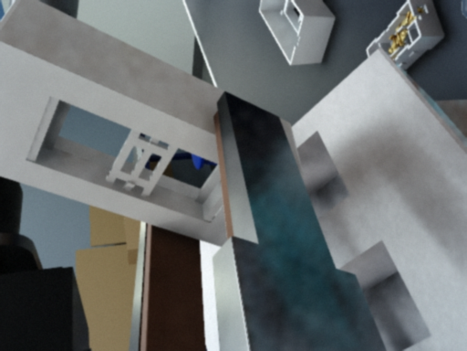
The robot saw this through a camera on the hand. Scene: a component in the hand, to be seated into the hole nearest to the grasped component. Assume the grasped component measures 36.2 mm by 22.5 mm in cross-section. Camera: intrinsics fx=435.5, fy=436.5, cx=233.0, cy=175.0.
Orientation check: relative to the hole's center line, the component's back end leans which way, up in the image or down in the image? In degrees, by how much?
up, 0.9°
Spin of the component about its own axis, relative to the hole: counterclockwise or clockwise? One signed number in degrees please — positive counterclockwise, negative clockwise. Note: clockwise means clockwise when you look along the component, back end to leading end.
2.6
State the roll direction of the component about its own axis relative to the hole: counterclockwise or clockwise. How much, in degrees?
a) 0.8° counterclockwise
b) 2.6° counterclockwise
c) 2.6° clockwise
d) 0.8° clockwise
b
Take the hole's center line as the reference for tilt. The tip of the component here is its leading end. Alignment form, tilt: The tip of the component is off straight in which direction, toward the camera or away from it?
The tip is off straight by 19.3° toward the camera.
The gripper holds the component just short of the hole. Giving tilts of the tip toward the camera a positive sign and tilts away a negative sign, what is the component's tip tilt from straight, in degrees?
+19.3°
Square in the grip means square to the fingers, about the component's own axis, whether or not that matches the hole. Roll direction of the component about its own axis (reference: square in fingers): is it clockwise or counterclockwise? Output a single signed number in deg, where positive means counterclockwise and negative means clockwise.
3.1
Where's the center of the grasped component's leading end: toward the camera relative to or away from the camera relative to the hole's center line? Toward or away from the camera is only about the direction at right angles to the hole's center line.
toward
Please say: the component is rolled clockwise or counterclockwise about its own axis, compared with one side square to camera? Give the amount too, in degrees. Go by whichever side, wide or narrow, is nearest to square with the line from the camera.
clockwise, 33.8°
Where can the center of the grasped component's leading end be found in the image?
(265, 190)
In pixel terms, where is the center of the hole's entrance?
(288, 197)
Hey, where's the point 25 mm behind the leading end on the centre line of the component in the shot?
(190, 160)
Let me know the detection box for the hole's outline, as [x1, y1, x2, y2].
[236, 130, 353, 262]
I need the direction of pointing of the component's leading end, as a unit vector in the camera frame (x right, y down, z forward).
[0.85, 0.34, 0.40]
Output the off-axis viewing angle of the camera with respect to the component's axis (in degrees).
62.0°
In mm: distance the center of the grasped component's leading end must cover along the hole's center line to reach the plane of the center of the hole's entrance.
14 mm
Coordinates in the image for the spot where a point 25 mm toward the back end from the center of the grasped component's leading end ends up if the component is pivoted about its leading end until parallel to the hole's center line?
(203, 167)
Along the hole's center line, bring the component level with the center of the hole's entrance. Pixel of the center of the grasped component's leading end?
(292, 200)
